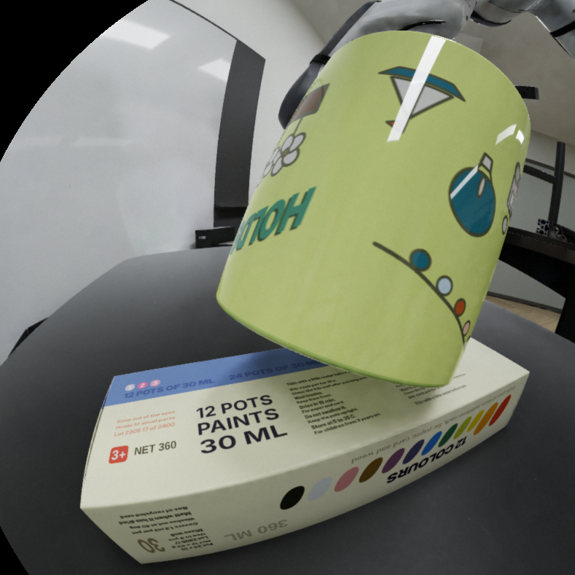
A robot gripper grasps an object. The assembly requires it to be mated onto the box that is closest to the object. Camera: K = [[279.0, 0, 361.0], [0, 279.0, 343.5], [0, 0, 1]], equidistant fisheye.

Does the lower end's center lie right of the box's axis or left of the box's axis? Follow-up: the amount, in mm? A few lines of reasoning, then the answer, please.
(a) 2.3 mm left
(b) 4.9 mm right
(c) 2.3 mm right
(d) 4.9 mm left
Lower end at (336, 332), box at (338, 380)
Gap along the axis ≈ 24.8 mm
Pushed straight on, it lands at (332, 389)
Its miss has a component of 5.7 px left
Scale that way ≈ 2.46 px/mm
Offset = 5.7 / 2.46 = 2.3 mm
Final answer: a
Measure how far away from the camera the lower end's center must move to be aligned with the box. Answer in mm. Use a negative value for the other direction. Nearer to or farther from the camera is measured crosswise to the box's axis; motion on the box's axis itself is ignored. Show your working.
Lower end at (336, 332), box at (338, 380)
Gap along the axis ≈ 24.8 mm
Pushed straight on, it lands at (332, 389)
Its miss has a component of 9.7 px toward the camera
Scale that way ≈ 1.41 px/mm
Offset = 9.7 / 1.41 = 6.9 mm
Final answer: 6.9
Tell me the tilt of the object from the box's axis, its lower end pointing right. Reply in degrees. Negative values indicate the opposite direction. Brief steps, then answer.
Lower end at (336, 332)
50 mm back along its center line: (386, 201)
If it were straight, that would be at (349, 184)
The difference has a component of 40.8 px right
At about 3.04 px/mm, that's 40.8 / 3.04 = 13.4 mm
Its top leans asin(13.4 / 50) = 16° that way, so its lower end points left
Final answer: -16
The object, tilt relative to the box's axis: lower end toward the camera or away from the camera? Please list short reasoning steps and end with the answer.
If it were straight, the object would be seen about 66° from end-on
It's seen about 80° from end-on
Its top leans 80 - 66 = 14° away from the camera, so its lower end points toward the camera
Final answer: toward
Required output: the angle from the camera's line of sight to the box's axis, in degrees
56°
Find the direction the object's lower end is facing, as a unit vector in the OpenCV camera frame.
[-0.35, 0.92, 0.18]
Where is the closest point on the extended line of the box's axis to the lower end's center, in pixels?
(343, 325)
